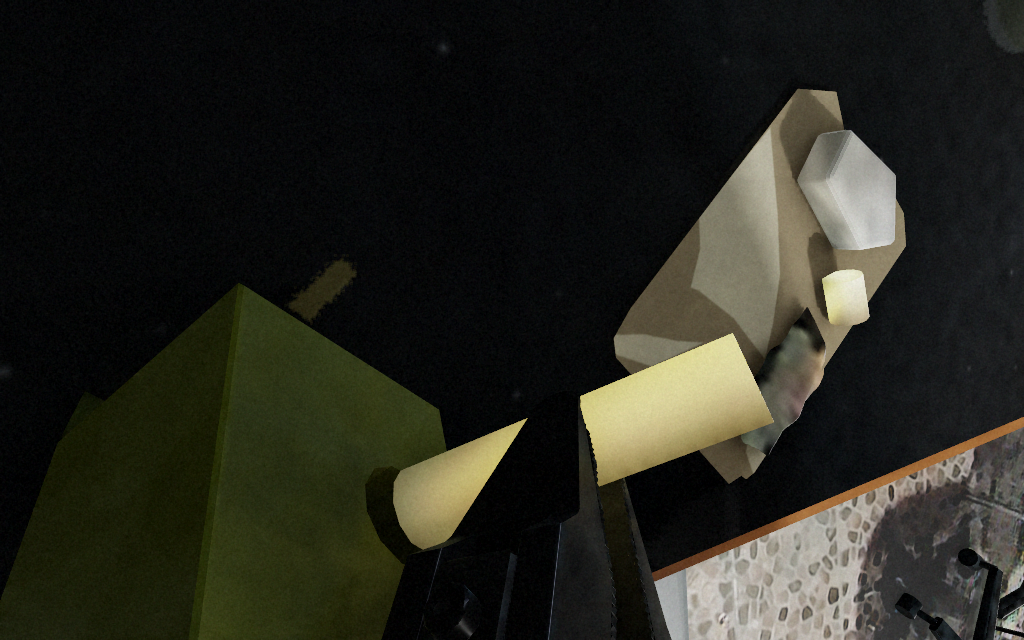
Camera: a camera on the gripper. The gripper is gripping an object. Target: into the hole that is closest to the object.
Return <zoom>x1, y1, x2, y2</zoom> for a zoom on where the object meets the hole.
<zoom>220, 200, 660, 640</zoom>
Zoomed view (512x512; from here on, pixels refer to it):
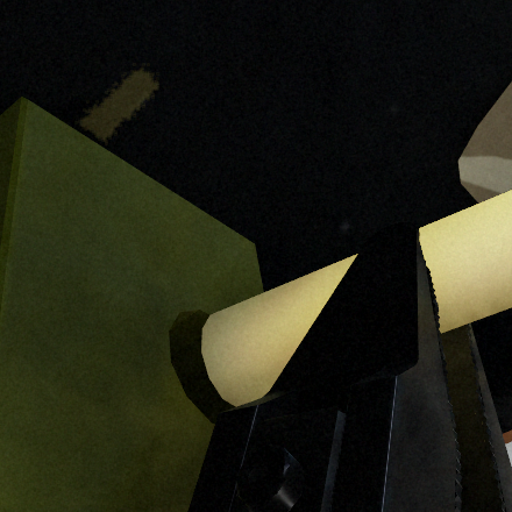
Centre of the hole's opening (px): [217, 368]
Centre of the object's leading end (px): [230, 359]
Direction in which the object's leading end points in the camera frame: [-0.87, 0.41, 0.29]
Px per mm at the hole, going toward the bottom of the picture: 6.9
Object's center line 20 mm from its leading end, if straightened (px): [337, 287]
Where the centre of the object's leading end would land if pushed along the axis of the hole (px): [215, 368]
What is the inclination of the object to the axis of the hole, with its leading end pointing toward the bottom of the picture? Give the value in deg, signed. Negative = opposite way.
-11
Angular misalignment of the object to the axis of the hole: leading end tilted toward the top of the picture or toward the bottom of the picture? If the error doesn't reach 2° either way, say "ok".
Up
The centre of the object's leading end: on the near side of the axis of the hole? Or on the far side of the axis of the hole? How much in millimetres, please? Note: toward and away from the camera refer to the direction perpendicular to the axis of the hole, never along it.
0.3 mm to the near side
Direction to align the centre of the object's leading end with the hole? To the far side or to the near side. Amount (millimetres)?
0.3 mm to the far side
